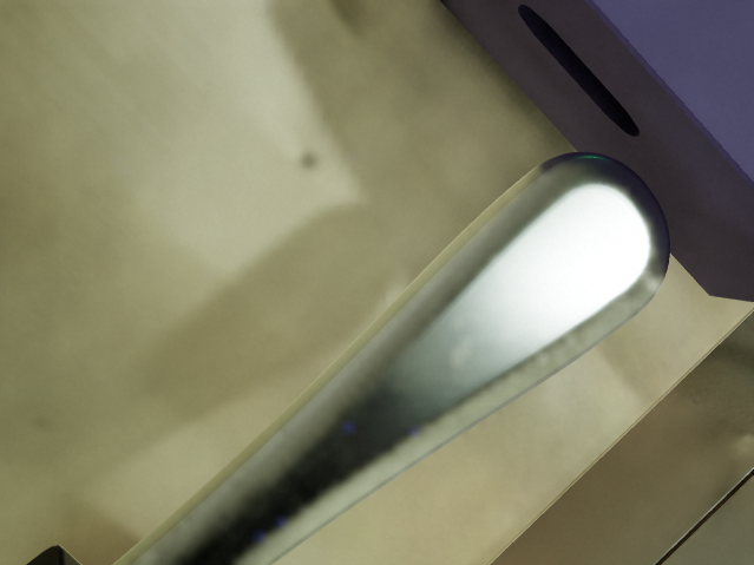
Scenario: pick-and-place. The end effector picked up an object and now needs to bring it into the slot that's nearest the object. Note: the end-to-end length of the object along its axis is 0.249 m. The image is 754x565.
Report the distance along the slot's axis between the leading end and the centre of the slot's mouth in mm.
6 mm

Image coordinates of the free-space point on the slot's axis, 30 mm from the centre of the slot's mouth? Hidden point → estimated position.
(431, 214)

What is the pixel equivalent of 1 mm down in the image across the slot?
6.8

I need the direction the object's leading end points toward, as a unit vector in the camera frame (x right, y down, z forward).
[0.77, -0.60, 0.20]

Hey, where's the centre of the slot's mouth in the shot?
(578, 71)

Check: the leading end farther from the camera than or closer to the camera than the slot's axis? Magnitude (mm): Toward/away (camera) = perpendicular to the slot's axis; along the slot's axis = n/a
1 mm closer

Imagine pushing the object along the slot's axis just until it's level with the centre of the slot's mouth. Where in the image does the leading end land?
(677, 162)

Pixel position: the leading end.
(647, 191)

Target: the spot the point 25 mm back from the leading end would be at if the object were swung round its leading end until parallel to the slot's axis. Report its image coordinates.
(522, 313)

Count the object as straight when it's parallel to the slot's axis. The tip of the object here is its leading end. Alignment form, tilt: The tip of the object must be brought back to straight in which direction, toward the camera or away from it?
The tip must be brought back 11° toward the camera.

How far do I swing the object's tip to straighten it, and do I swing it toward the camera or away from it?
11°, toward the camera

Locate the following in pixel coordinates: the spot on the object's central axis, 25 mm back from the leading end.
(517, 296)
